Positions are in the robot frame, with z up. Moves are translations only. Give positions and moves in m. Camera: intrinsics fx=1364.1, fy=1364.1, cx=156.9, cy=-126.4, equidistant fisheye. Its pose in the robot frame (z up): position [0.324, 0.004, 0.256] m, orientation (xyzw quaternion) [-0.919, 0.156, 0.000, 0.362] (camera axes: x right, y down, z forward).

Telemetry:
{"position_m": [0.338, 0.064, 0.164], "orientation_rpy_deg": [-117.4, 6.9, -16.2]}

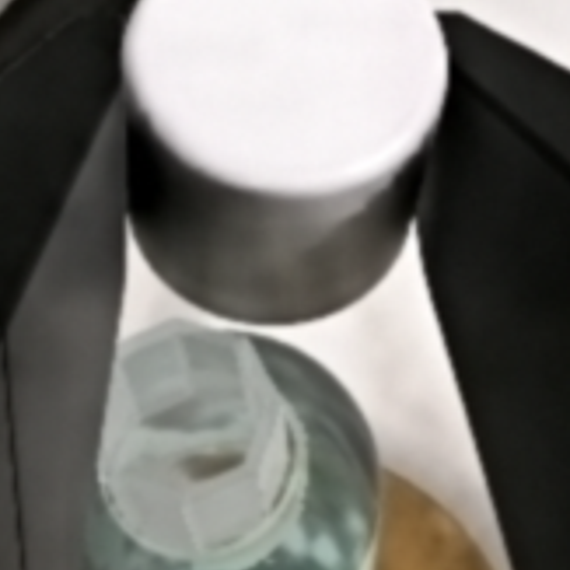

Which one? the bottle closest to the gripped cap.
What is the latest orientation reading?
[-117.4, 6.9, -16.2]
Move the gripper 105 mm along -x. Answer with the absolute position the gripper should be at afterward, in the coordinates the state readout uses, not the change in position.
[0.233, 0.064, 0.164]
